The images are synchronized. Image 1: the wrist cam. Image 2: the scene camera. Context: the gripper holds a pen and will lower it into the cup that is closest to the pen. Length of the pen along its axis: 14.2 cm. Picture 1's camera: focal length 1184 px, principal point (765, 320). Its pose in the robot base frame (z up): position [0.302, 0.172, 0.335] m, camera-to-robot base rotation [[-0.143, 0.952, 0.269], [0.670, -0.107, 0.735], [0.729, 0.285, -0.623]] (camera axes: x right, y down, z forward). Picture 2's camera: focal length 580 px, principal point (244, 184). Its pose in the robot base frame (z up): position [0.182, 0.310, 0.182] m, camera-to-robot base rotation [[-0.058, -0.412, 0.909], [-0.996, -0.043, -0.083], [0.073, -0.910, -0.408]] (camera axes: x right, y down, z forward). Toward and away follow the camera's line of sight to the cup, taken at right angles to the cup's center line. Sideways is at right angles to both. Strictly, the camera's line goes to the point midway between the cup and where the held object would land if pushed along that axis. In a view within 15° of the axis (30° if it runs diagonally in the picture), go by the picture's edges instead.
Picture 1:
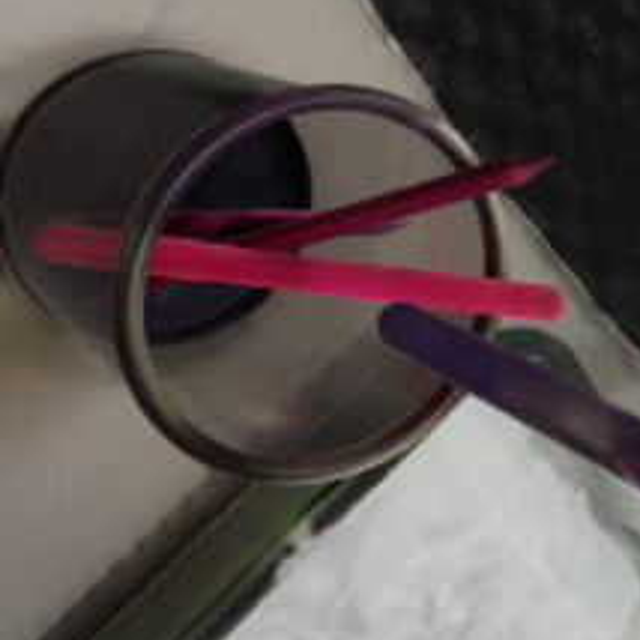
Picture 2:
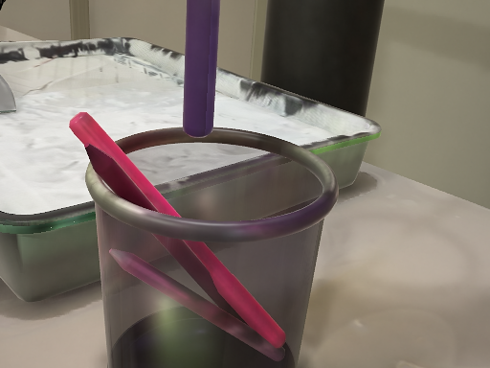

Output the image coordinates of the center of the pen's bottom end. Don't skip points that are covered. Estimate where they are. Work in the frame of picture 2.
(197, 134)
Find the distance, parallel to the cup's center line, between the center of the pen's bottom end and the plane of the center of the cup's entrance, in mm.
10.7 mm
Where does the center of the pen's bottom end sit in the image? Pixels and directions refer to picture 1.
(393, 320)
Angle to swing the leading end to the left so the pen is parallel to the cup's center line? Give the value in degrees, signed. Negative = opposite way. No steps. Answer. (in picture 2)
-0.7
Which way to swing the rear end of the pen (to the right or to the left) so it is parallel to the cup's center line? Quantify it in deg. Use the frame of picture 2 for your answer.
Left, 0.7°
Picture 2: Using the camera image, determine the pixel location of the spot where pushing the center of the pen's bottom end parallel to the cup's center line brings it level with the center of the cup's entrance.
(196, 161)
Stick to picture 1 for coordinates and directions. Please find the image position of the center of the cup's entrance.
(340, 293)
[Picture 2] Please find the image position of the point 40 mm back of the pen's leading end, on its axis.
(203, 23)
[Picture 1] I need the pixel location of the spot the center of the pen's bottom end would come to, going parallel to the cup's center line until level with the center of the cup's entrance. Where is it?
(368, 307)
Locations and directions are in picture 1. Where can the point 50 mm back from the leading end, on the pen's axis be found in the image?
(527, 393)
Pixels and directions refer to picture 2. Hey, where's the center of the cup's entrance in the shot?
(214, 166)
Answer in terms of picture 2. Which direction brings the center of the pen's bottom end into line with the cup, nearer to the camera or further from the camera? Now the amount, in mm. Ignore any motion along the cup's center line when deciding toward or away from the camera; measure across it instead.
Nearer, 3.8 mm
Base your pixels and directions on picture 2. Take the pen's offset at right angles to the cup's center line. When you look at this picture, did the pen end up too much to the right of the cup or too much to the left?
left
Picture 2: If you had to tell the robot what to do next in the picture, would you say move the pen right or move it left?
I'd say move it right.
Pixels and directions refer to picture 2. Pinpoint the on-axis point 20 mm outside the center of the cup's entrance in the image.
(217, 114)
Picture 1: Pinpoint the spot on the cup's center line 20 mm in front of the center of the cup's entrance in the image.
(388, 319)
